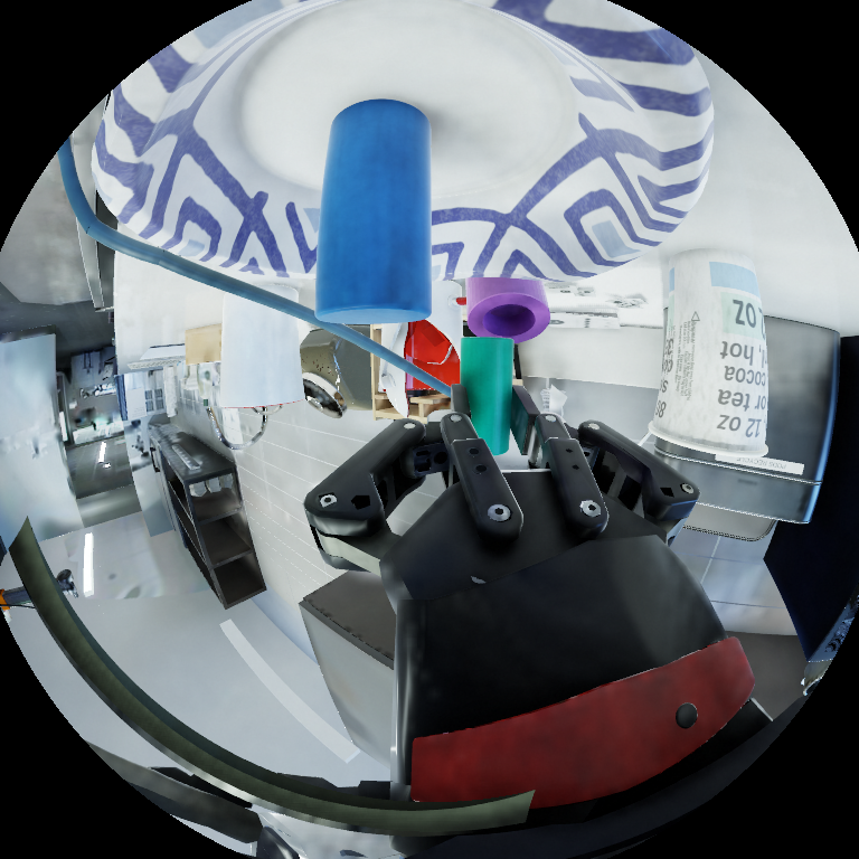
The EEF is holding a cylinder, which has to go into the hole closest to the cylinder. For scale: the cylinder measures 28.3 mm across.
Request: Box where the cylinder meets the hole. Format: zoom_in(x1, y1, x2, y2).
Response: zoom_in(360, 260, 570, 470)
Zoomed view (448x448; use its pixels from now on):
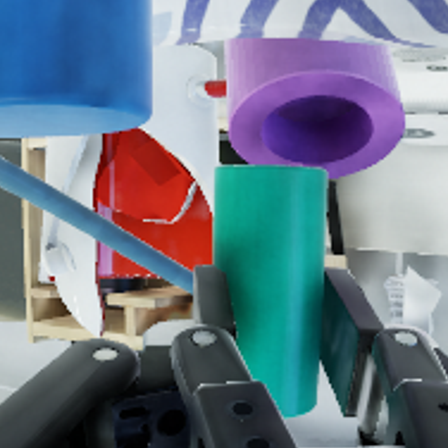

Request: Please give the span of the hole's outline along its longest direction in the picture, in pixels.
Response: 112

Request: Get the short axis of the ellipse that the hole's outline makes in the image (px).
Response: 68

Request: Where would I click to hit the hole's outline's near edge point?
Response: [315, 95]

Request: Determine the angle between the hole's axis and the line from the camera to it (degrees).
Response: 52.7

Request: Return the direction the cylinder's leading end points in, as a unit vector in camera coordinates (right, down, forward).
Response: [0.00, -0.97, -0.25]

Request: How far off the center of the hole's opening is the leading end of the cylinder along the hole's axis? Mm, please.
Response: 13 mm

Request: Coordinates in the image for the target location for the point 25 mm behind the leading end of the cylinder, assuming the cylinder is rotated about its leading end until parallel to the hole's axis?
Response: [275, 256]

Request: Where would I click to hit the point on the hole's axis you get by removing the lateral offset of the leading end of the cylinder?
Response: [321, 173]

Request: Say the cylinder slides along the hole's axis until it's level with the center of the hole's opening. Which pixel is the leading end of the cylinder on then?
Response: [267, 125]

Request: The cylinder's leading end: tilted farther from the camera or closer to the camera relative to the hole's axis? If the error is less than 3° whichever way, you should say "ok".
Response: closer

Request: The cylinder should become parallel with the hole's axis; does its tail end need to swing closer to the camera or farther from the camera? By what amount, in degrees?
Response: 32.4° closer

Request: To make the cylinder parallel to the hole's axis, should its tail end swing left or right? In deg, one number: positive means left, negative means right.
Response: -5.6

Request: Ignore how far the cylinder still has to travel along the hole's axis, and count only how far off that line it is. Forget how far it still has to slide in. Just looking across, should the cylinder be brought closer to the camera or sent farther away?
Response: farther away

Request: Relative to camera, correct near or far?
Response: Far
